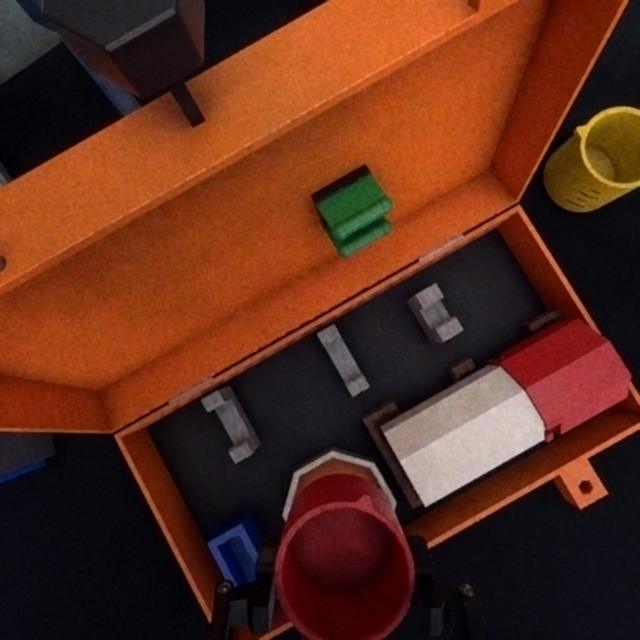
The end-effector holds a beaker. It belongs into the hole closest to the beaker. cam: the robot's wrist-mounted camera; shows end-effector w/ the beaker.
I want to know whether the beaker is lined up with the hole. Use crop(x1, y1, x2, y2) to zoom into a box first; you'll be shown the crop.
crop(200, 390, 440, 630)
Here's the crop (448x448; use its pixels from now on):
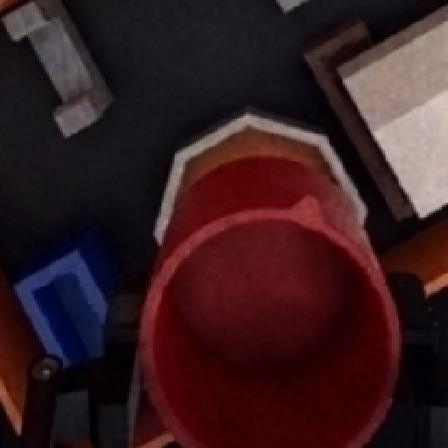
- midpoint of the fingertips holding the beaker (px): (267, 314)
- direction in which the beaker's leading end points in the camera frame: [0.03, 0.10, 1.00]
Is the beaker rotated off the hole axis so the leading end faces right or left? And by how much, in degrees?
left, 0.7°
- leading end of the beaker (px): (264, 262)
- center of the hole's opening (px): (260, 223)
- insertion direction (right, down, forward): [0.04, 0.07, 1.00]
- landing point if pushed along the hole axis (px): (262, 195)
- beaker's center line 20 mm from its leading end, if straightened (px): (265, 299)
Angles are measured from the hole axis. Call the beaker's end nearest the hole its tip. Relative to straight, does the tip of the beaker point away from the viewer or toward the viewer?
away
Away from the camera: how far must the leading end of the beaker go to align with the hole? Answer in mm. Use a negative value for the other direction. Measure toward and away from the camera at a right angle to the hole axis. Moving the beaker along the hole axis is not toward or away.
+9.1
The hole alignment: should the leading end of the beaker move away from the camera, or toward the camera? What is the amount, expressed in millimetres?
away, 9.1 mm
